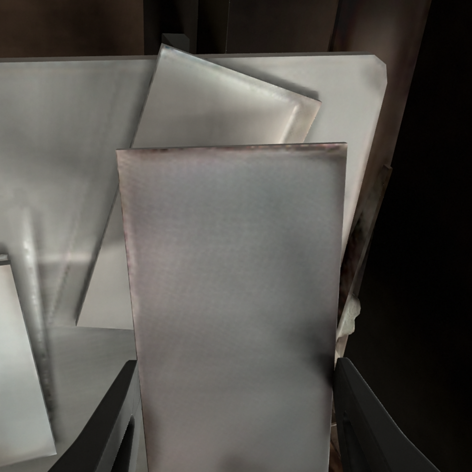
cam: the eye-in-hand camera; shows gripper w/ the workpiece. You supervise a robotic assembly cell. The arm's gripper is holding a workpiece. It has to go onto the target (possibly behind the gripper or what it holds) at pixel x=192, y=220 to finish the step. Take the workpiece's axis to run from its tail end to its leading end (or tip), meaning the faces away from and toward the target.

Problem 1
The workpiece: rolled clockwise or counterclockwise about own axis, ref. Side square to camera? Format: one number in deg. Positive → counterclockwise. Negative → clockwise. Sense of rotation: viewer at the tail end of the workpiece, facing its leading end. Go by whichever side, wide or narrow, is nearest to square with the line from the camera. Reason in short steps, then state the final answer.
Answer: Across its leading end, its midline runs from [136, 339] to [334, 327]
Square to the camera, that would run from [137, 349] to [334, 317]
So it's rolled about 7° clockwise
So: -7
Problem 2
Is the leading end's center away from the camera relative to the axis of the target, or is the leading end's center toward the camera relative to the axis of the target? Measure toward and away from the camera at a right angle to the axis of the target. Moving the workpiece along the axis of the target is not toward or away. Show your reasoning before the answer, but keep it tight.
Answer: Leading end at [236, 333], target at [192, 220]
Gap along the axis ≈ 52.2 mm
Pushed straight on, it lands at [194, 237]
Its miss has a component of 16.2 px away from the camera
Scale that way ≈ 2.09 px/mm
Offset = 16.2 / 2.09 = 7.8 mm
So: away
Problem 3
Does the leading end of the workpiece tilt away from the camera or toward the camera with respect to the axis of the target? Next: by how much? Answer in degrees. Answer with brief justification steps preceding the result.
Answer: Leading end at [236, 333]
10 mm back along its center line: [239, 351]
If it were straight, that would be at [247, 358]
The difference has a component of 7.3 px toward the camera
At about 2.18 px/mm, that's 7.3 / 2.18 = 3.3 mm
Its tail end leans asin(3.3 / 10) = 19° that way, so its leading end points away from the camera
So: 19° away
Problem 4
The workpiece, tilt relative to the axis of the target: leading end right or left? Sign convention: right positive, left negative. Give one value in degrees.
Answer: 8
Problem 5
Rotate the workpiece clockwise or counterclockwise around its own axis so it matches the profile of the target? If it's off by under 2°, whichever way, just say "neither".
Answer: clockwise
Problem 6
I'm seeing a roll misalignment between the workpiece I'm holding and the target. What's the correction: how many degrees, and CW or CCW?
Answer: 21° CW
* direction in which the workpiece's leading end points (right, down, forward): [-0.08, -0.32, 0.94]
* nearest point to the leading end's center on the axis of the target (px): [234, 315]
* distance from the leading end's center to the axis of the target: 8.0 mm
